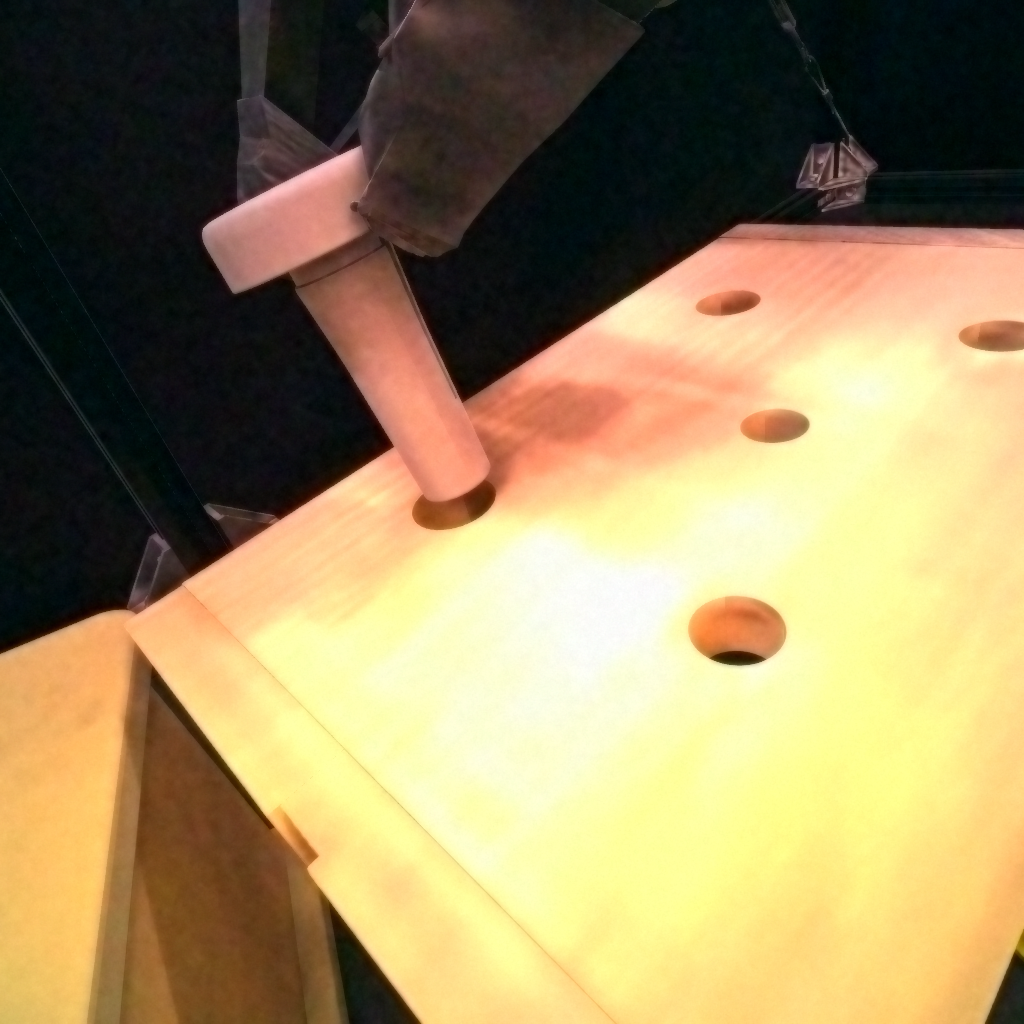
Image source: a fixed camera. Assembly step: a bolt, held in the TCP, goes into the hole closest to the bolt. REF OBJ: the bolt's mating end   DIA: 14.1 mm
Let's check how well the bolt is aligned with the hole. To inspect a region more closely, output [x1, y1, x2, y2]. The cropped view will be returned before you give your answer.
[300, 200, 690, 590]
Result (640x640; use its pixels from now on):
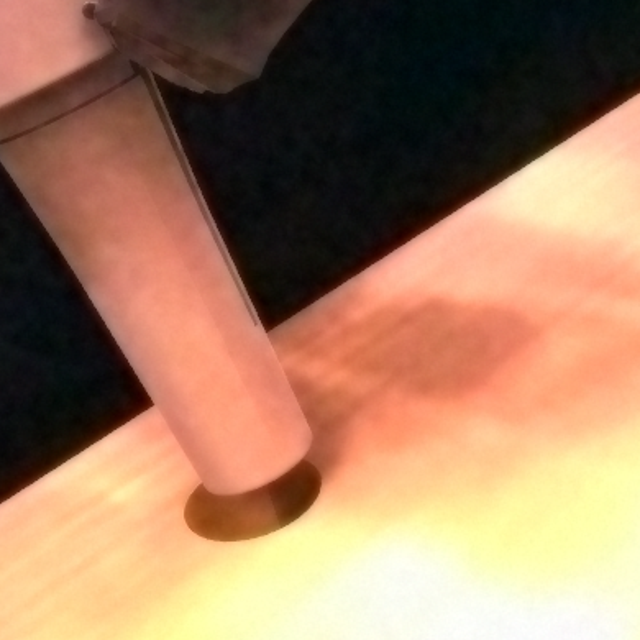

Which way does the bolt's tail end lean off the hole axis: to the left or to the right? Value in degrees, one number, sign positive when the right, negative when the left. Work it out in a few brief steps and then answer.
Lower end at (259, 461)
50 mm back along its center line: (29, 30)
If it were straight, that would be at (110, 6)
The difference has a component of 85.5 px to the left
At about 10.97 px/mm, that's 85.5 / 10.97 = 7.8 mm
Its tail end leans asin(7.8 / 50) = 9° that way, so its lower end points to the right
Answer: -9

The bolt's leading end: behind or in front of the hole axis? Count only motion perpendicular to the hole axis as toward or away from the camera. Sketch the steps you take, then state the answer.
Lower end at (259, 461), hole at (252, 495)
Gap along the axis ≈ 3.3 mm
Pushed straight in, it lands at (267, 484)
Its miss has a component of 5.9 px away from the viewer
Scale that way ≈ 4.7 px/mm
Offset = 5.9 / 4.7 = 1.3 mm
Answer: behind

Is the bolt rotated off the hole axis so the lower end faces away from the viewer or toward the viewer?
toward

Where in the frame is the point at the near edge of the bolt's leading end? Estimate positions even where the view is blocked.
(266, 486)

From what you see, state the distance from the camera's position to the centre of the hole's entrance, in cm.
13.0 cm

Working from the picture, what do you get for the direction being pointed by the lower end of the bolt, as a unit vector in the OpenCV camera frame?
[0.40, 0.79, 0.47]
